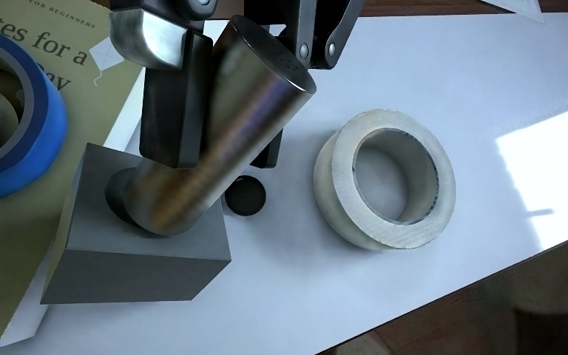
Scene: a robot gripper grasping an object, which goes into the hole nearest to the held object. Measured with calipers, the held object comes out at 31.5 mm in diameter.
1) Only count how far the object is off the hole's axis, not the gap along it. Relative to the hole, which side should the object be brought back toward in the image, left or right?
Left
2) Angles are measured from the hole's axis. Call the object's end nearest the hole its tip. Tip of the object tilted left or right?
Left
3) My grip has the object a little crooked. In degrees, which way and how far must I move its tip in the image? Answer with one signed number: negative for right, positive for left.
-3°
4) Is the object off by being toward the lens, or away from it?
Toward the lens, 3.9 mm.
